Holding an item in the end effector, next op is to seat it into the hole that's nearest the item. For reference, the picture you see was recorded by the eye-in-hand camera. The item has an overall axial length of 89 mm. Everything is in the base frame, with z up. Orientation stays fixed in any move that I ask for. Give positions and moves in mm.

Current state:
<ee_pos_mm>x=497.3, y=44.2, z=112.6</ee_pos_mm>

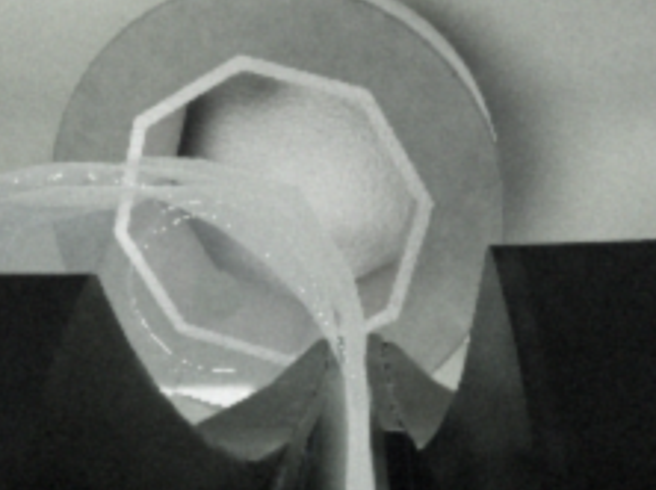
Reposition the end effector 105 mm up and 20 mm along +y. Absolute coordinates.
x=497.3, y=64.2, z=217.6
